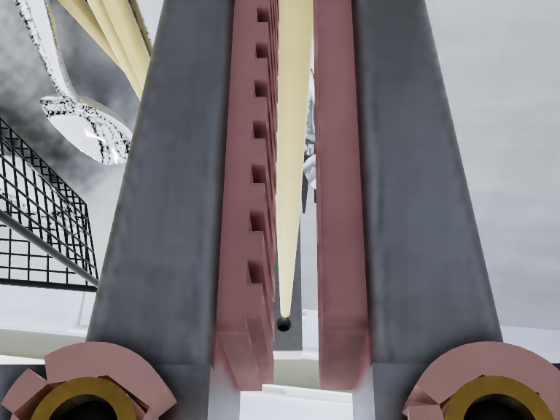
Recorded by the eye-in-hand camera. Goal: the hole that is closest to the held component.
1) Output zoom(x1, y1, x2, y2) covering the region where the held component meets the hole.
zoom(250, 270, 350, 370)
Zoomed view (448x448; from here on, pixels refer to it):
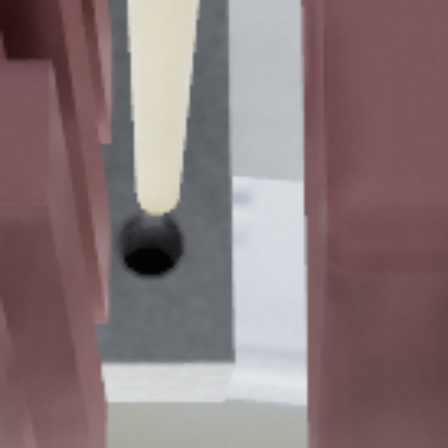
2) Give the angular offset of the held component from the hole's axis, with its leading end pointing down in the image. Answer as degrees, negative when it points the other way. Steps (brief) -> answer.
Leading end at [157, 195]
50 mm back along its center line: [160, 51]
If it were straight, that would be at [166, 83]
The difference has a component of 32.0 px up in the image
At about 12.59 px/mm, that's 32.0 / 12.59 = 2.5 mm
Its rear end leans asin(2.5 / 50) = 3° that way, so its leading end points down in the image
=> +3
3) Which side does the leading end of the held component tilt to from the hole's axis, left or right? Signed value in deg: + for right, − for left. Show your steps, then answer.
Leading end at [157, 195]
50 mm back along its center line: [160, 51]
If it were straight, that would be at [166, 83]
The difference has a component of 5.8 px left
At about 12.81 px/mm, that's 5.8 / 12.81 = 0.5 mm
Its rear end leans asin(0.5 / 50) = 1° that way, so its leading end points right
=> +1
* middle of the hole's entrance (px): [150, 243]
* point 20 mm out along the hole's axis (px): [153, 208]
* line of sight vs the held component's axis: 13 degrees
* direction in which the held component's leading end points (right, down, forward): [0.00, 0.37, 0.93]
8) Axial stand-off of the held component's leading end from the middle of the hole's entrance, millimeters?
Unclear from nearly end-on: probably 2 to 32 mm. A side view would help.
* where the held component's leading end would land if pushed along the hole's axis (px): [155, 219]
